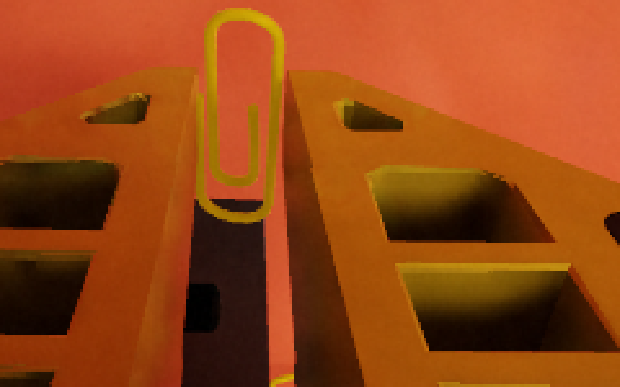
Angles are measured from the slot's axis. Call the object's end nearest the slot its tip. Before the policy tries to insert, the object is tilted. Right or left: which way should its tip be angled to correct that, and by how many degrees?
Left, 3 degrees
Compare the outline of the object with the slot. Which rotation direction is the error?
Clockwise
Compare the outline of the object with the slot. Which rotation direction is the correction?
Counterclockwise
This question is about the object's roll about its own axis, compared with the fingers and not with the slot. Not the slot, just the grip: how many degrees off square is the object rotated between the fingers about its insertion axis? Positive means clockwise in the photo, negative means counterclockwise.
10°
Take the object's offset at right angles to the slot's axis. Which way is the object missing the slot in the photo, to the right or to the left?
It's missing it to the right.
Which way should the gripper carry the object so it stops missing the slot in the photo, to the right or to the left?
It should carry it to the left.
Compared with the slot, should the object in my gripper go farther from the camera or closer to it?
It should go closer to the camera.
